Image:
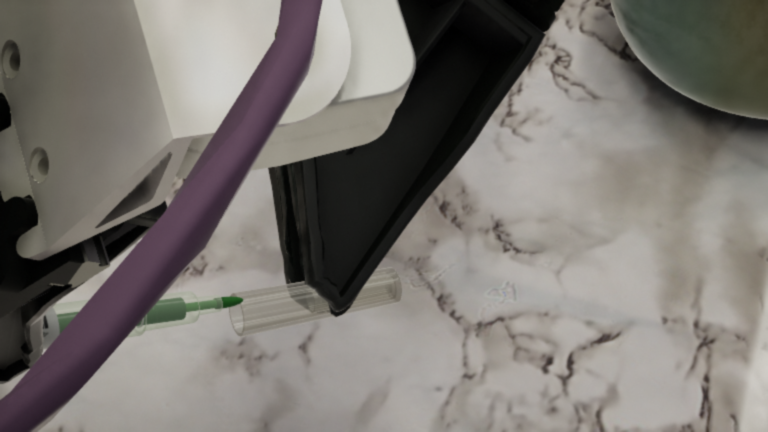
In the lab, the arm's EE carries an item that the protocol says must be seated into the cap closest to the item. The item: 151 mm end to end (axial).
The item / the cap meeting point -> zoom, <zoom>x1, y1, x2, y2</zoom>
<zoom>150, 230, 290, 370</zoom>
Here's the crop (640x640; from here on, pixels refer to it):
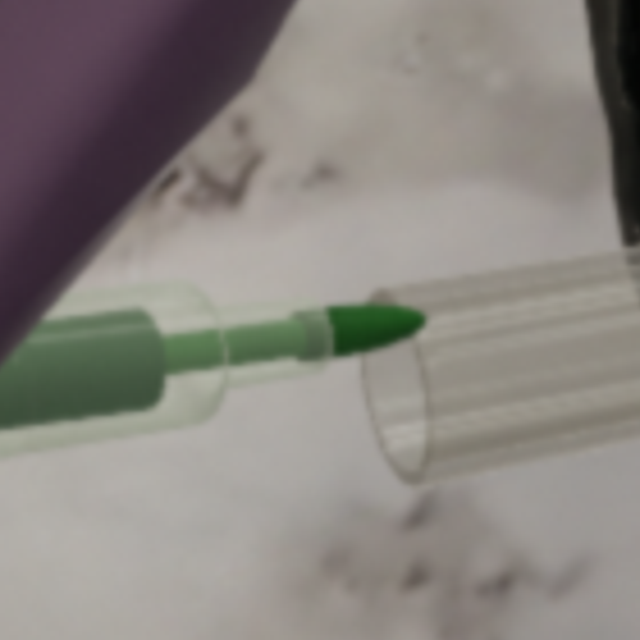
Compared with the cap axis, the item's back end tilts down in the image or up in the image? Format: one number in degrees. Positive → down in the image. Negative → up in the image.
-3
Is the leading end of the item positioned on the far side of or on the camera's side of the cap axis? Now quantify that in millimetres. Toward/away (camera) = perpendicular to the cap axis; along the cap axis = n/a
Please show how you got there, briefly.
Leading end at (426,319), cap at (396,388)
Gap along the axis ≈ 0.2 mm
Pushed straight in, it lands at (430,318)
Its miss has a component of 46.7 px towards the camera
Scale that way ≈ 6.32 px/mm
Offset = 46.7 / 6.32 = 7.4 mm
Answer: Camera's side, 7.4 mm
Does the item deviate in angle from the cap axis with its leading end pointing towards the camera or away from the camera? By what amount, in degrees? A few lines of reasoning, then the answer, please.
If it were straight, the item would be seen about 71° from end-on
It's seen about 63° from end-on
Its back end leans 71 - 63 = 8° towards the camera, so its leading end points away from the camera
Answer: Away, 8 degrees
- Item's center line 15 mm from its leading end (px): (161,356)
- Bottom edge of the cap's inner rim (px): (412,470)
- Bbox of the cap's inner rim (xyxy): [365, 306, 426, 469]
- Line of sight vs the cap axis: 71 degrees
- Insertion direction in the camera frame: [0.91, -0.17, 0.38]
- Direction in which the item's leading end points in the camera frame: [0.86, -0.11, 0.50]
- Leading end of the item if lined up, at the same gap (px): (392,389)
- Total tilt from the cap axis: 8 degrees
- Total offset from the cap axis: 8.0 mm
